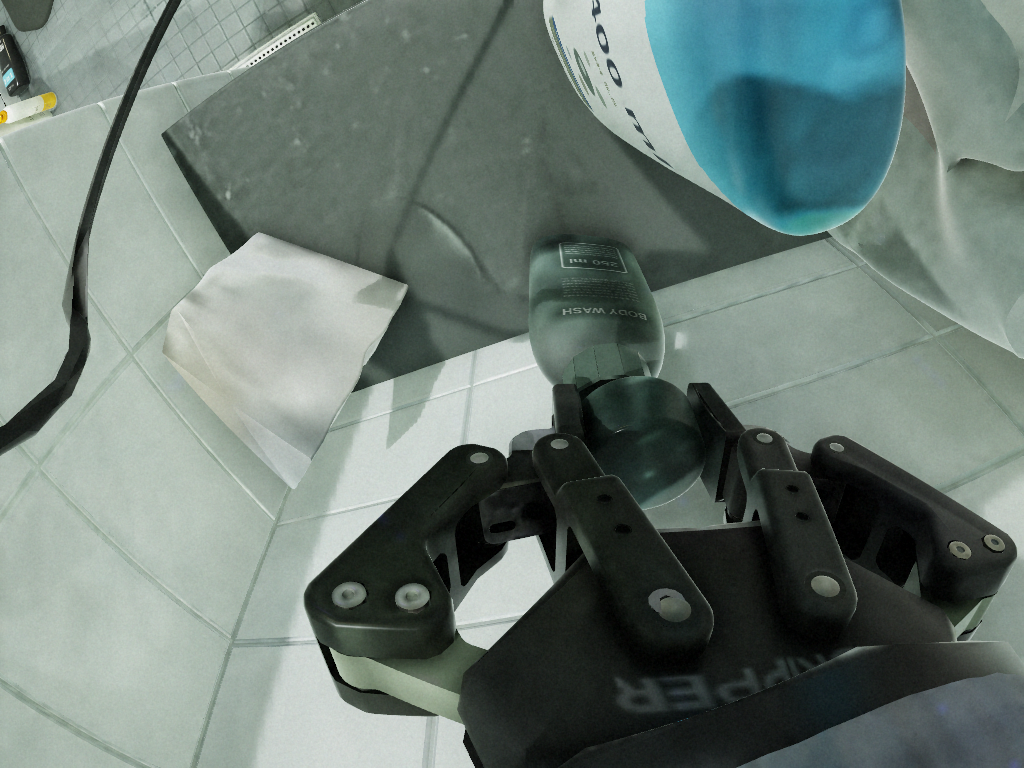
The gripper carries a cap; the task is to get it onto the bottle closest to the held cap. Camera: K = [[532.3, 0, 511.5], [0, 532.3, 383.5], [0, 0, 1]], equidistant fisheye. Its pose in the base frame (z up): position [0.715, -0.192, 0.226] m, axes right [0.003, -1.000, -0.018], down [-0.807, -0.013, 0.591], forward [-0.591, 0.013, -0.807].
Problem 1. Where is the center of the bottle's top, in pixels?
x=612, y=413
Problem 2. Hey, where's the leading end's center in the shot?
x=632, y=419
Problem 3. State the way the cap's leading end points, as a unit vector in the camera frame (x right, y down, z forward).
[0.02, -0.57, 0.82]
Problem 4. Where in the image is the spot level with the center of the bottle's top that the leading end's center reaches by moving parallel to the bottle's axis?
x=625, y=391
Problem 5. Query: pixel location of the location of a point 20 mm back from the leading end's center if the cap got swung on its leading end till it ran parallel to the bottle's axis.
x=643, y=464
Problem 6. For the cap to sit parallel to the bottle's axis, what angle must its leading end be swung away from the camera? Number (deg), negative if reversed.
-1
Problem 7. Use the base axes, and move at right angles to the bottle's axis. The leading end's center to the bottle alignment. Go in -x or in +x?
-x
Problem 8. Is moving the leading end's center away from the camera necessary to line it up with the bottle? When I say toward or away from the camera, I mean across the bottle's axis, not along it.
yes
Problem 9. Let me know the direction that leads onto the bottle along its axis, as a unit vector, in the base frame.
[0.00, 0.00, -1.00]
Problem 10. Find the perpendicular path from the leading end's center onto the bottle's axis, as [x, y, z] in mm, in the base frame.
[-9.3, 3.5, 0.0]
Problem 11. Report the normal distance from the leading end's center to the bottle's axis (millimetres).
10 mm
